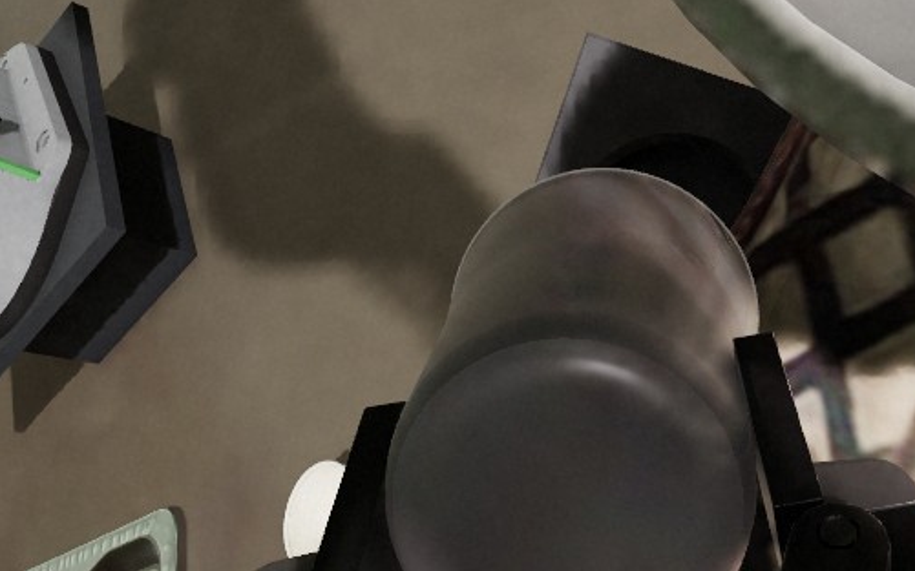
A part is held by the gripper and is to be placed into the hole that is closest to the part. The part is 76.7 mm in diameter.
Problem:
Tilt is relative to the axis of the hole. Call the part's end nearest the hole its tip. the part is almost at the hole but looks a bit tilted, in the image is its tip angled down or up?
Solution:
its tip is angled up.
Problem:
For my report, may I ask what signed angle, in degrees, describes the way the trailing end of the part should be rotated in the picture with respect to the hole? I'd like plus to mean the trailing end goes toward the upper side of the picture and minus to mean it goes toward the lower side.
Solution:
+10°
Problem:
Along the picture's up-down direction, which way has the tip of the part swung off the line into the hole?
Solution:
Upward
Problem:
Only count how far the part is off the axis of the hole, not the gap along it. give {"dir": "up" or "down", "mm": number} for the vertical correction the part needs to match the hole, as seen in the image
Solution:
{"dir": "up", "mm": 22.1}
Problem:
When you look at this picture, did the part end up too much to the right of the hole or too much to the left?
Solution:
left
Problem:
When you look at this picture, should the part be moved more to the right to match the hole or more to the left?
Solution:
right
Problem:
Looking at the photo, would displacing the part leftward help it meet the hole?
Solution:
No
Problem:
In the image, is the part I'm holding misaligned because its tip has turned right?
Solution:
No
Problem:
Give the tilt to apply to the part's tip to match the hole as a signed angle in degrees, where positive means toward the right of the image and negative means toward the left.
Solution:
+2°
